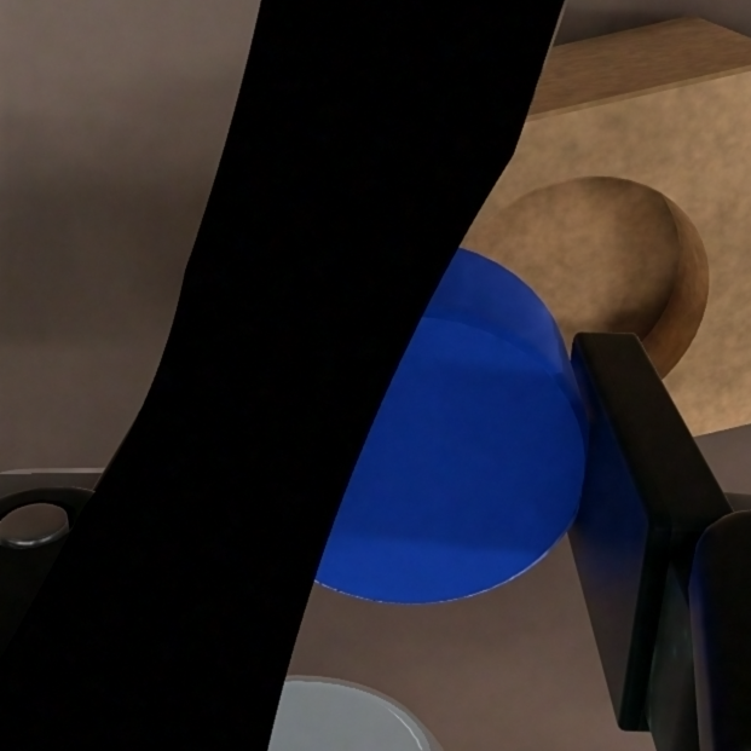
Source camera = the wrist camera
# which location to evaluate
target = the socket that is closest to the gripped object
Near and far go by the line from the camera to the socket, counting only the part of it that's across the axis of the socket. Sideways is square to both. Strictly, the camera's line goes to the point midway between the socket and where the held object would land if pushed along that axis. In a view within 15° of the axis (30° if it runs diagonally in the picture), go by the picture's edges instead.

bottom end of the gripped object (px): (409, 389)
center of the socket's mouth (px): (575, 310)
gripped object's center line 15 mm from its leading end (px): (408, 462)
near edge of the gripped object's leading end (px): (338, 254)
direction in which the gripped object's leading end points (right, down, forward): [0.03, -0.49, 0.87]
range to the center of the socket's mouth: 12.7 cm
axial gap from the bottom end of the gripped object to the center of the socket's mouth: 1.76 cm
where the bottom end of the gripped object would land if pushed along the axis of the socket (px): (391, 322)
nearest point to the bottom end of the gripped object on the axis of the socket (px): (618, 375)
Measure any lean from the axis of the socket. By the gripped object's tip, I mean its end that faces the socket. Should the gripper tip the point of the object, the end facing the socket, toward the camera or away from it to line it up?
Toward the camera
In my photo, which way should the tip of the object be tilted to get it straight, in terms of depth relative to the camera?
Toward the camera
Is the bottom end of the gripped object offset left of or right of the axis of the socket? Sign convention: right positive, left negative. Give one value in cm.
-2.35
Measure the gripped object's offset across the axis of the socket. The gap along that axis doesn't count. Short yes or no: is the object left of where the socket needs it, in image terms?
Yes
